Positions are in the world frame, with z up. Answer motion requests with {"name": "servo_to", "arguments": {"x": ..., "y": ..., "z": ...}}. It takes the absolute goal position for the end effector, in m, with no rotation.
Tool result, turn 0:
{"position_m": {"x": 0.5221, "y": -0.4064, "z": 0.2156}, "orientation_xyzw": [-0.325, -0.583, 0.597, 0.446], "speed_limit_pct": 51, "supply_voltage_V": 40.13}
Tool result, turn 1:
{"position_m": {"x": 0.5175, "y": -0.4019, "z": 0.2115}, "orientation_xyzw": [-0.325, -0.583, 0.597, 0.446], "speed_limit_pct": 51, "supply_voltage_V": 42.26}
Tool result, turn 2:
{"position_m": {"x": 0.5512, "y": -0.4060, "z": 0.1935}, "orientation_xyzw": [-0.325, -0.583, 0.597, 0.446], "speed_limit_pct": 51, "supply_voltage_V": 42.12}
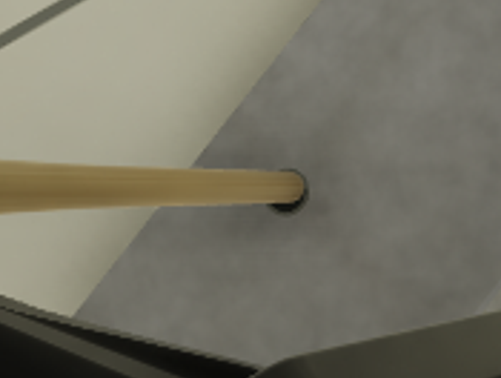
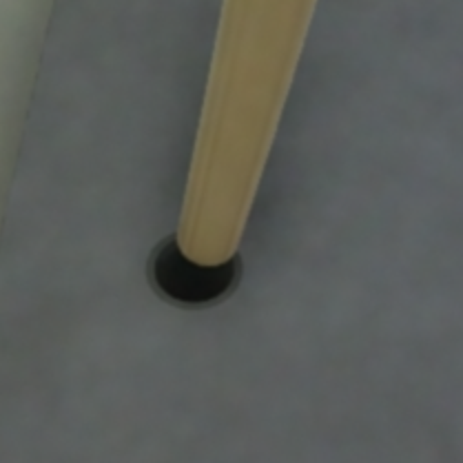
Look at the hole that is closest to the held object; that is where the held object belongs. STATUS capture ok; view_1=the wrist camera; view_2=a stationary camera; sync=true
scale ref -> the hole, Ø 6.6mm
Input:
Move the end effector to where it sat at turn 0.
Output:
{"name": "servo_to", "arguments": {"x": 0.5221, "y": -0.4064, "z": 0.2156}}
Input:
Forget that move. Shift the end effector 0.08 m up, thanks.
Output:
{"name": "servo_to", "arguments": {"x": 0.5512, "y": -0.4060, "z": 0.2735}}
